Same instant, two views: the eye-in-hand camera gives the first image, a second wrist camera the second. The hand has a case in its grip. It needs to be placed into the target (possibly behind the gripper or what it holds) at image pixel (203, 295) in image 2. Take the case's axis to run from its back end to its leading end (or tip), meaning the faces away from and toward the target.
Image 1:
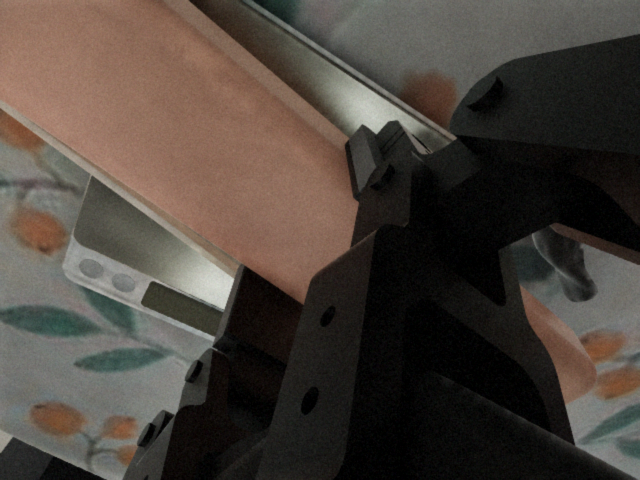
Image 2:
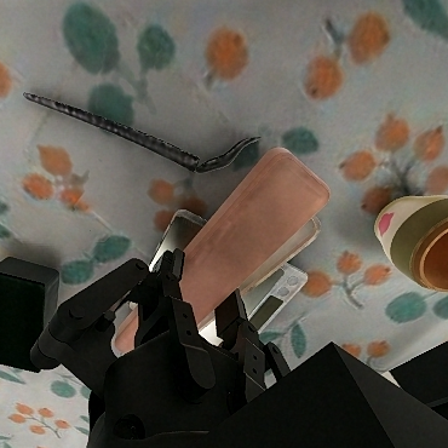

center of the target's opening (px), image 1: (249, 209)
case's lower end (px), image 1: (330, 218)
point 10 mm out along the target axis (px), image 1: (243, 224)
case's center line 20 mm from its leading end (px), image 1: (328, 251)
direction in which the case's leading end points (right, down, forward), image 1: [0.06, -0.49, 0.87]
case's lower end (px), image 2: (202, 271)
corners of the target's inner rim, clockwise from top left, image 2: (113, 345), (279, 186), (322, 229), (151, 368)
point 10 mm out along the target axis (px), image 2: (202, 303)
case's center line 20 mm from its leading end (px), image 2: (201, 288)
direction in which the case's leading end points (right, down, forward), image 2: [0.06, -0.47, 0.88]
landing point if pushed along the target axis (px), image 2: (202, 268)
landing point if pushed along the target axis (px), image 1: (330, 211)

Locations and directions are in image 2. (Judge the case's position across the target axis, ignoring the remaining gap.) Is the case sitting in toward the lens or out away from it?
in

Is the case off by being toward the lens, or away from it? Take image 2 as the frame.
Toward the lens, 26 mm.

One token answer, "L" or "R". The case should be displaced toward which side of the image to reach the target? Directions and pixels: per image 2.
R

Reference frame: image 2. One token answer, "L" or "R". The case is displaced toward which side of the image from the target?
L

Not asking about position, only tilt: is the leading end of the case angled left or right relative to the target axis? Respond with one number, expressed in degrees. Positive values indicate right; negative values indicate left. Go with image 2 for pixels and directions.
1

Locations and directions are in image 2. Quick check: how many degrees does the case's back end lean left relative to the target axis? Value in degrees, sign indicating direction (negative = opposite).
1

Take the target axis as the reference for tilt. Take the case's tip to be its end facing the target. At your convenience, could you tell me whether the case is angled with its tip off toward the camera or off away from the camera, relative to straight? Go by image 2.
Toward

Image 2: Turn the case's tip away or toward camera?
away

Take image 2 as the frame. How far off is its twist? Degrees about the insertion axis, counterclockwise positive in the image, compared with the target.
+5

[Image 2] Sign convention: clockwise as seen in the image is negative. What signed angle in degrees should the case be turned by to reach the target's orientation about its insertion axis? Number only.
-5

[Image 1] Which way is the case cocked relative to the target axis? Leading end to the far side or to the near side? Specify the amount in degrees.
0°

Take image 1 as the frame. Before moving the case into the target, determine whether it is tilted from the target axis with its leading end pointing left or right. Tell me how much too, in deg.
right, 2°
